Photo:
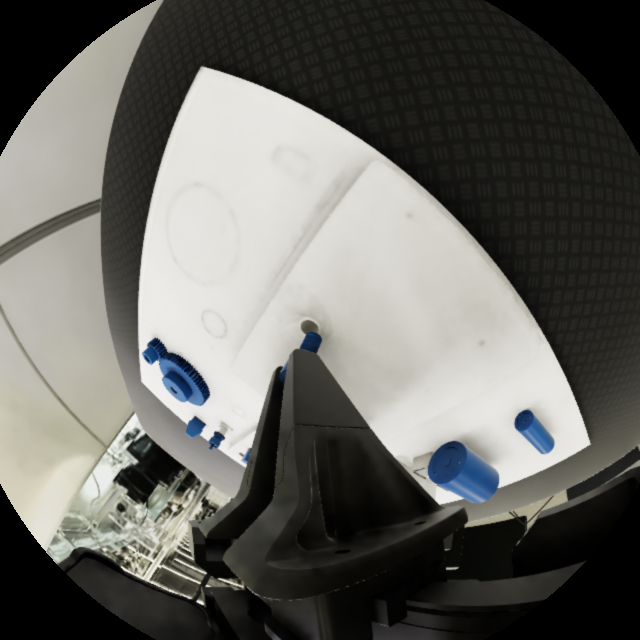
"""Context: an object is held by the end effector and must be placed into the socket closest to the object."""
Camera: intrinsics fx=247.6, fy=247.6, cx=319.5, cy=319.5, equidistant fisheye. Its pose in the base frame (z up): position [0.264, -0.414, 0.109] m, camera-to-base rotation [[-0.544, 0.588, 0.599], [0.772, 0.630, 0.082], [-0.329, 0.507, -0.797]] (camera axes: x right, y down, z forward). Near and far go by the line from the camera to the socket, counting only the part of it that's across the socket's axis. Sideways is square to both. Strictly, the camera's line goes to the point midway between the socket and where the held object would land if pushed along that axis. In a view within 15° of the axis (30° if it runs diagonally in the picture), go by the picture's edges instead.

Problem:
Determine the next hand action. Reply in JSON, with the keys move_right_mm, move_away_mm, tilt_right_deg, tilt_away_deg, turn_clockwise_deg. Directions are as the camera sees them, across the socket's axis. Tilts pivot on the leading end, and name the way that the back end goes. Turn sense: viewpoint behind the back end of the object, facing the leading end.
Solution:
{"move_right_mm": -4.2, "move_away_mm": -2.5, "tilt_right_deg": -5, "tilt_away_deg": 1, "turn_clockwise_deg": 0}

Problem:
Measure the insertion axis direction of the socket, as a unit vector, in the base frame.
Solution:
[0.00, 0.00, -1.00]

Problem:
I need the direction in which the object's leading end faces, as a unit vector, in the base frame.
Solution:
[0.02, -0.08, -1.00]

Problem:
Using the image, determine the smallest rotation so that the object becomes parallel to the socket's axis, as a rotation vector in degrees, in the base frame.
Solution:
[5, 1, 0]

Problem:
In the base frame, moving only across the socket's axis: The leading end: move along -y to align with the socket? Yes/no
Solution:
Yes

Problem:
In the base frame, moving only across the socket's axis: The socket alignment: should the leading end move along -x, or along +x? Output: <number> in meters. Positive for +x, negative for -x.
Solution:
-0.002

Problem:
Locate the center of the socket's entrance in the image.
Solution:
(309, 328)

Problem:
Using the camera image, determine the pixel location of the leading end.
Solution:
(313, 338)

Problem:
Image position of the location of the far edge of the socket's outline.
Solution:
(305, 334)

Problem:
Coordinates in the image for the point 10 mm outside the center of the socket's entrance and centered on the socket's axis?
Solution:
(301, 340)

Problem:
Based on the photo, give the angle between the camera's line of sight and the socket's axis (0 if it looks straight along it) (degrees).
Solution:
40

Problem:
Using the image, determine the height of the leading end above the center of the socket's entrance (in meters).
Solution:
0.001

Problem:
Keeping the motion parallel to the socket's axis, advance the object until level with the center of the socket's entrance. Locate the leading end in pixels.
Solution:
(314, 336)
